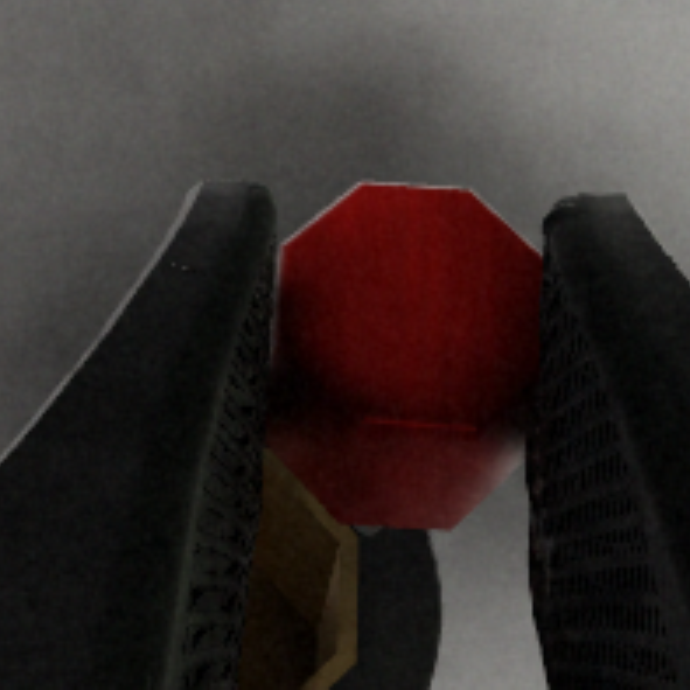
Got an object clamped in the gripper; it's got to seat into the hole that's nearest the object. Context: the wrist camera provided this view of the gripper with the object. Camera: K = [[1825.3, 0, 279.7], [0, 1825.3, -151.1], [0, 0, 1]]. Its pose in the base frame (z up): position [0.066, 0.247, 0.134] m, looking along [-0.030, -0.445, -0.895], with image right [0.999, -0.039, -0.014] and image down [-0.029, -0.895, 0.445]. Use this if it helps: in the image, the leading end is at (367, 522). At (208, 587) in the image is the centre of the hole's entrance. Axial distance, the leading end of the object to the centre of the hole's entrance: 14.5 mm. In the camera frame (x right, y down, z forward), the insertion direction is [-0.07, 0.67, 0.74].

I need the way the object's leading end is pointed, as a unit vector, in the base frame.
[-0.10, -0.93, -0.37]

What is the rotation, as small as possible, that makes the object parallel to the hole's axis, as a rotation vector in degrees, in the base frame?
[0, 0, -1]

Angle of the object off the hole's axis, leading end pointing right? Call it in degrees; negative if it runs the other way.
+1.0

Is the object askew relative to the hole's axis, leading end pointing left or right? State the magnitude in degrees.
right, 1.0 degrees

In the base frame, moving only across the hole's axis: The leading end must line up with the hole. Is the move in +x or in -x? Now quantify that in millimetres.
-x, 11.1 mm

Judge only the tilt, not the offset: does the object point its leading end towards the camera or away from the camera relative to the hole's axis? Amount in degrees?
away, 0.7 degrees
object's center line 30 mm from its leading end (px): (410, 332)
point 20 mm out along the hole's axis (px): (221, 483)
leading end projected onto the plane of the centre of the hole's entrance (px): (347, 594)
